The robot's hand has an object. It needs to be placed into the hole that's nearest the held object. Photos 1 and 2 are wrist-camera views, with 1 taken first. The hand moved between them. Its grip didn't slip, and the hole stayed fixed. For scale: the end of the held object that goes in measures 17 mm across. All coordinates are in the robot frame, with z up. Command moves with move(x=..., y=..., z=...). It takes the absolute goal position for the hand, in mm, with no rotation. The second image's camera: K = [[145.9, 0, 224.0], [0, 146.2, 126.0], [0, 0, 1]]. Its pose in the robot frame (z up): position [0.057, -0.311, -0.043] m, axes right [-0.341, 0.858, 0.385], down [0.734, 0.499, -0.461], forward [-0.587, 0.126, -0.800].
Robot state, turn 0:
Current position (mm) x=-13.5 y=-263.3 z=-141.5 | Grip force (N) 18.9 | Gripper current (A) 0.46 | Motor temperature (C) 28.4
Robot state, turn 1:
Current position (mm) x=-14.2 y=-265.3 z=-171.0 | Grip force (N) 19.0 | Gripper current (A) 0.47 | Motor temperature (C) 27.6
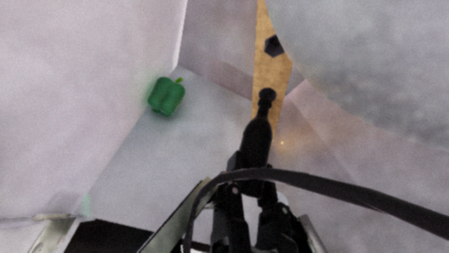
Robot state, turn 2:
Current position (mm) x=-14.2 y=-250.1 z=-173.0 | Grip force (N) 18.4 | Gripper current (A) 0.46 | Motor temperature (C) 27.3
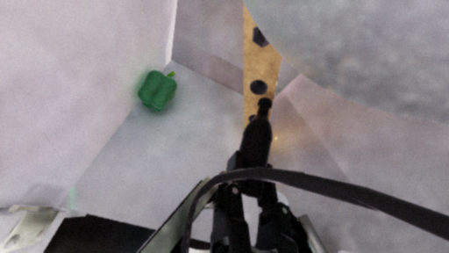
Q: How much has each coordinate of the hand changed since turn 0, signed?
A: x=-0.7 y=13.2 z=-31.5
